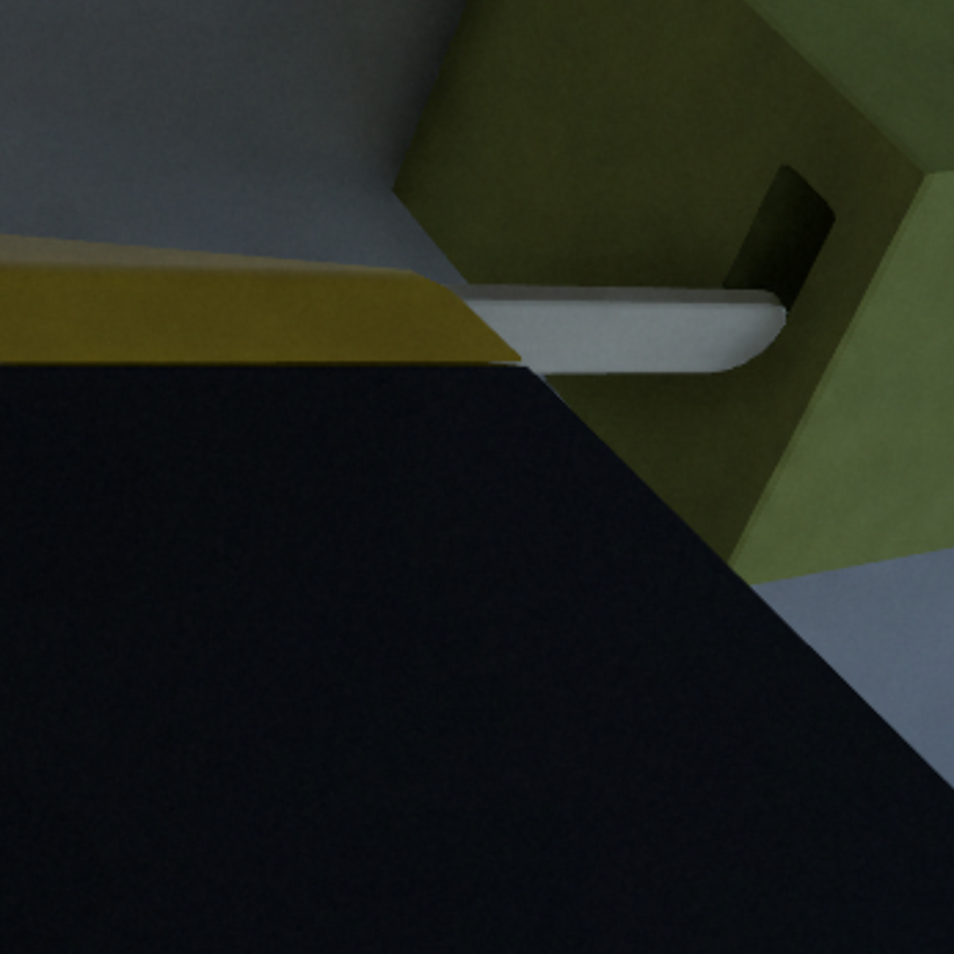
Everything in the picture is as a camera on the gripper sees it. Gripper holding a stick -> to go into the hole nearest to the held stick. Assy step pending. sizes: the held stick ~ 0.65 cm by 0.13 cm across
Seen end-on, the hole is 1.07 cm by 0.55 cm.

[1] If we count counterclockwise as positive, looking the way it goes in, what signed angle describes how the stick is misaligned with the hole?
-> -10°

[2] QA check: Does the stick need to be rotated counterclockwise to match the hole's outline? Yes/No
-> Yes

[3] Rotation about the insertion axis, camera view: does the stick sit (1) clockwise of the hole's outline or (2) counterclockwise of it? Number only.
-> 1

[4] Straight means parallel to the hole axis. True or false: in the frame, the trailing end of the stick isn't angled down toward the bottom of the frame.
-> True

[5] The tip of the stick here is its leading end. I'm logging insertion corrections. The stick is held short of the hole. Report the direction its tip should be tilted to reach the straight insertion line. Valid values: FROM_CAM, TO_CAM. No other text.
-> TO_CAM

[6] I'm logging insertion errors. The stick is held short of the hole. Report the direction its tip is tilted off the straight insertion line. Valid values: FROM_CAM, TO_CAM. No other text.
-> FROM_CAM

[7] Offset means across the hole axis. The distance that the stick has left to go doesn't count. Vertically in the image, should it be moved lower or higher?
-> Higher

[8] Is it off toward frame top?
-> No
